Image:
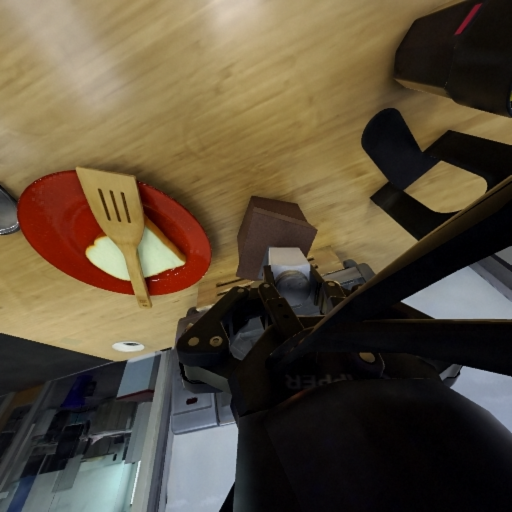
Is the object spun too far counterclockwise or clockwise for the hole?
Counterclockwise
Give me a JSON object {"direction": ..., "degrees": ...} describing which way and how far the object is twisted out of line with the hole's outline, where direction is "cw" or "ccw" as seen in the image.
{"direction": "ccw", "degrees": 16}
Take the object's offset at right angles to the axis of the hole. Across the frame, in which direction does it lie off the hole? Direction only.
right
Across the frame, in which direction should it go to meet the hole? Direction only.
left
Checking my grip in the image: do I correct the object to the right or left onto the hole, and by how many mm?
Left, 5.6 mm
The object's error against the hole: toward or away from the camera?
Toward
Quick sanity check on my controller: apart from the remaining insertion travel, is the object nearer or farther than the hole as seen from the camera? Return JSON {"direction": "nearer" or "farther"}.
{"direction": "nearer"}
